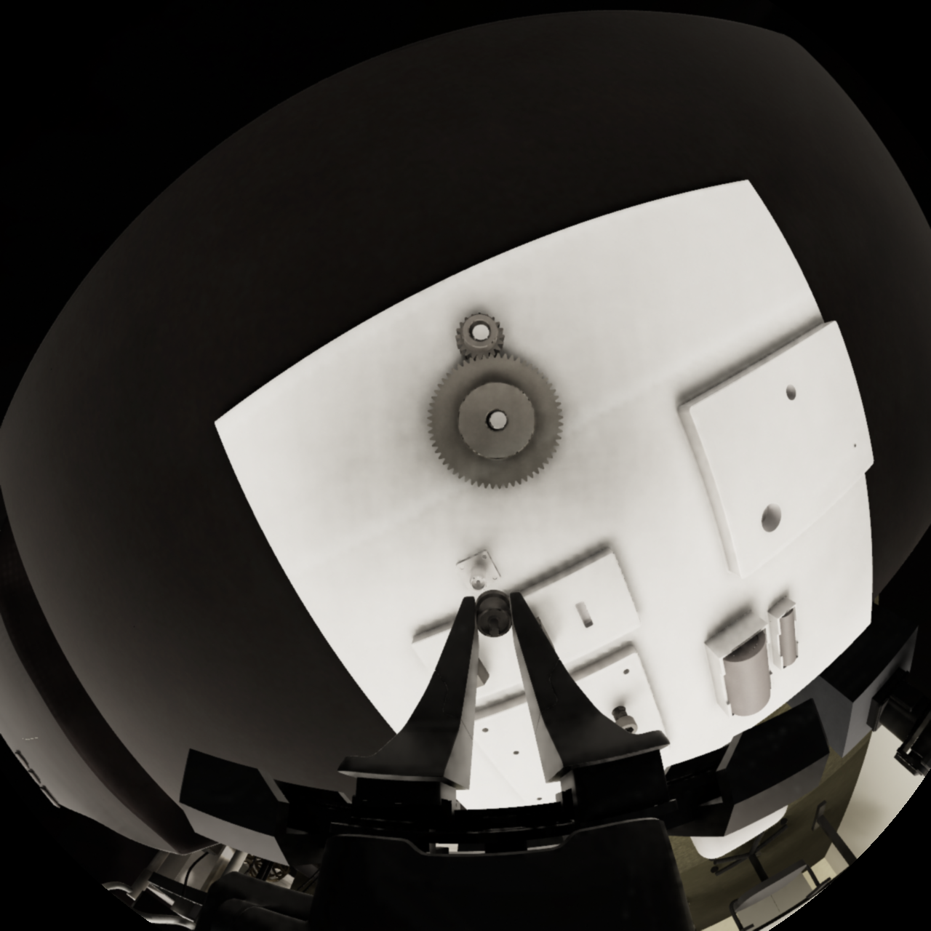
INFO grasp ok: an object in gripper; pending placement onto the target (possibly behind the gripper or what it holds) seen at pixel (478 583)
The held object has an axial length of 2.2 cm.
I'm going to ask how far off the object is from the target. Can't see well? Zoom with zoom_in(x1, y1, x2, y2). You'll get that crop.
zoom_in(450, 540, 550, 640)
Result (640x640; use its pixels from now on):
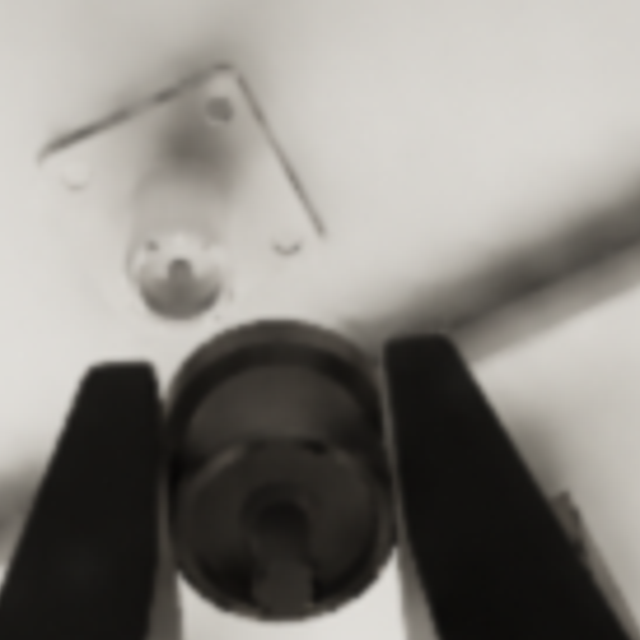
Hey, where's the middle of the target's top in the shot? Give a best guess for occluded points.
(180, 281)
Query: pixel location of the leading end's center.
(276, 418)
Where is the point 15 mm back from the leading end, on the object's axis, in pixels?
(282, 530)
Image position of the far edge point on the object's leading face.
(277, 516)
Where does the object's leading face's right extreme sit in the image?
(391, 414)
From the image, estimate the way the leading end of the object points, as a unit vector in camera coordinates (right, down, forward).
[0.04, -0.10, 0.99]
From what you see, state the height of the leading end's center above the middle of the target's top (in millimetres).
25
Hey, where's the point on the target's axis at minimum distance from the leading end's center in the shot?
(176, 428)
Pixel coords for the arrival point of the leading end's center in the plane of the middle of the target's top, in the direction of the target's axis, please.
(266, 272)
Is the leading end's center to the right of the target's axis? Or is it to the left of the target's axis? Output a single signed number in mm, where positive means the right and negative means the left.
6
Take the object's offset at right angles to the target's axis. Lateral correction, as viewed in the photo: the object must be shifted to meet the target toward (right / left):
Left
